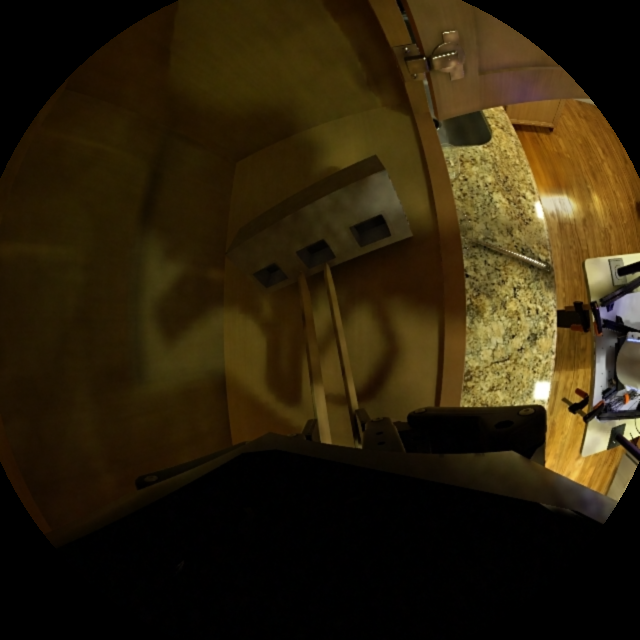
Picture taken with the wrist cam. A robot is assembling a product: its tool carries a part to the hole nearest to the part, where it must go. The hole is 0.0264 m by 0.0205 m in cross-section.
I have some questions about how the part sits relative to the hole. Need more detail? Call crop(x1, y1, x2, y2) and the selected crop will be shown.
crop(250, 210, 400, 360)
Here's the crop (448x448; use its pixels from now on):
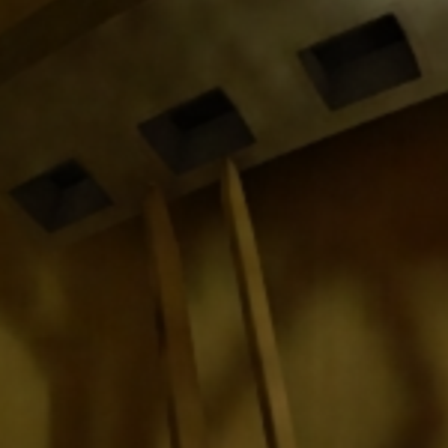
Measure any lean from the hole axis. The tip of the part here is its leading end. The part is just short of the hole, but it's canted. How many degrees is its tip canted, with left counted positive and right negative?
+12°
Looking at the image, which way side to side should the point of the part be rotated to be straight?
Right
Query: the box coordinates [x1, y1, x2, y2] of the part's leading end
[145, 153, 236, 197]
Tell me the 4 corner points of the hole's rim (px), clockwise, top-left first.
(133, 126), (220, 85), (259, 141), (175, 177)
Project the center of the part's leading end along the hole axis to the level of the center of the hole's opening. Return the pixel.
(191, 170)
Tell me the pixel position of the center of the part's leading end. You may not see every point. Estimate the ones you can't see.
(191, 175)
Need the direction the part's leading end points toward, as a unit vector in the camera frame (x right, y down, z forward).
[-0.14, -0.88, 0.45]
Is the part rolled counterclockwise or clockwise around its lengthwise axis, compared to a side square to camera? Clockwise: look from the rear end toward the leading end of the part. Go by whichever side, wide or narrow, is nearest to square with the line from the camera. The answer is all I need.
counterclockwise
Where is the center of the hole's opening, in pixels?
(196, 133)
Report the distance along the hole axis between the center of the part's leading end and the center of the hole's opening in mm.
2.1 mm
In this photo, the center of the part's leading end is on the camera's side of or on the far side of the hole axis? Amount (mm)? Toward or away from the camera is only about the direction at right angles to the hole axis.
far side, 13.1 mm
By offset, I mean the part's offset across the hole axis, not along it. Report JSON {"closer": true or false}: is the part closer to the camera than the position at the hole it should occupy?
{"closer": false}
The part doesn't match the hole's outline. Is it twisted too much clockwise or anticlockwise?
clockwise
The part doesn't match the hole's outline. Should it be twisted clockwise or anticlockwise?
anticlockwise
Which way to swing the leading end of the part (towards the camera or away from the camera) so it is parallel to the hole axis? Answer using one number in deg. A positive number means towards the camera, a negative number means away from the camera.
-9
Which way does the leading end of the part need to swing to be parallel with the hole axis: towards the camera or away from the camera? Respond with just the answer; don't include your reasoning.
away
